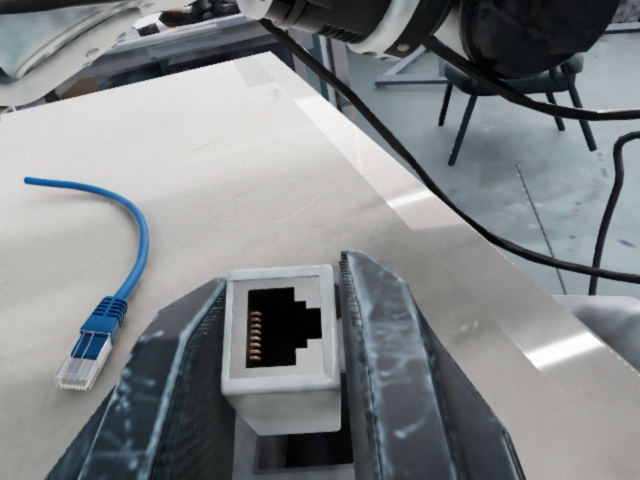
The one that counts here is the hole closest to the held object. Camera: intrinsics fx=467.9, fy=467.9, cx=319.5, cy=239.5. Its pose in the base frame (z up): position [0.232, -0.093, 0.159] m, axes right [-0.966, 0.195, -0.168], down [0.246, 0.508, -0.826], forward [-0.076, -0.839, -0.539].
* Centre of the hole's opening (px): (308, 416)
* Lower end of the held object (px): (298, 384)
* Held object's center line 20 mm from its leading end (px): (289, 355)
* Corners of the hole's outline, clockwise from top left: (270, 379), (352, 371), (355, 463), (256, 469)
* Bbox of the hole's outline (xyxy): [256, 371, 355, 469]
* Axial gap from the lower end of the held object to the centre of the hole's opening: 7.2 mm
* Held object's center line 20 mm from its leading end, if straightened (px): (277, 313)
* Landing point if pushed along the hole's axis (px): (304, 406)

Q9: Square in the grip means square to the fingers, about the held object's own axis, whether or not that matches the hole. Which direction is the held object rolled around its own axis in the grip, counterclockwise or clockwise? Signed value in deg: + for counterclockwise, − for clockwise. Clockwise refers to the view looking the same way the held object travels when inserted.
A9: 0

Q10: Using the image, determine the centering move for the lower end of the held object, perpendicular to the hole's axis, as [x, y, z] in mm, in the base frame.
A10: [-0.4, 2.9, 0.0]

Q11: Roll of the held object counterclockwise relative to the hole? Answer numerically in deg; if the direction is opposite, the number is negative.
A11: 2

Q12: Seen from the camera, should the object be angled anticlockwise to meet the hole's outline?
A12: No

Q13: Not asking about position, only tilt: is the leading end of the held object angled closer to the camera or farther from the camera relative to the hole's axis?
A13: Farther

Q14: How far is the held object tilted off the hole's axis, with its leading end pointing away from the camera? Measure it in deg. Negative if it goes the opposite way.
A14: 27

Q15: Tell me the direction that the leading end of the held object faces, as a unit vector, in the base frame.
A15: [0.03, -0.45, -0.89]

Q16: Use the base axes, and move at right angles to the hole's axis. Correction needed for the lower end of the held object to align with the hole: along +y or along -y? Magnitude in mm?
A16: 2.9 mm +y

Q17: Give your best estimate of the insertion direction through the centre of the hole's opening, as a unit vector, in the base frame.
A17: [0.00, 0.00, -1.00]

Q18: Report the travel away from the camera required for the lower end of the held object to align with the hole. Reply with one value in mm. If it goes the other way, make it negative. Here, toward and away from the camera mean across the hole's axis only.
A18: -3.0
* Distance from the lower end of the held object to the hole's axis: 3.0 mm
